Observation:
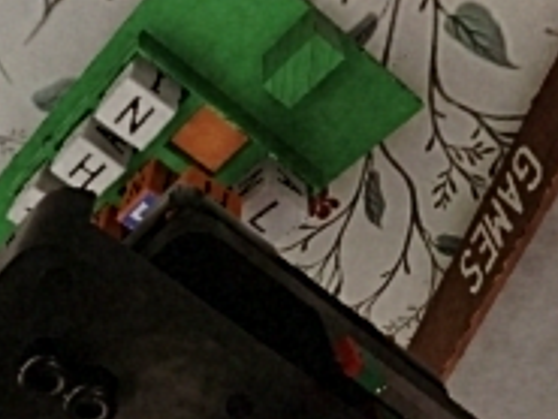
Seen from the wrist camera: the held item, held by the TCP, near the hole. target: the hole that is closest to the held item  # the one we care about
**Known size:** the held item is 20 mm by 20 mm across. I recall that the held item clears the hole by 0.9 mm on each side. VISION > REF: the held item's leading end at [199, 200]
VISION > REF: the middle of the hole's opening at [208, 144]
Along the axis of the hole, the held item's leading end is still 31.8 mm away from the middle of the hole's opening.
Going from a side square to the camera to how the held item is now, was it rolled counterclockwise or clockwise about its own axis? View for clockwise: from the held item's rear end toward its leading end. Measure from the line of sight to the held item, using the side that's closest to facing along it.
Clockwise

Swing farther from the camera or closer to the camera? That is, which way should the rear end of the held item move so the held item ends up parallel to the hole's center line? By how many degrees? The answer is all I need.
Closer, 2 degrees

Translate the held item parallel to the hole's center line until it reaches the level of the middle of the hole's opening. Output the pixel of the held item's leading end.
[208, 145]
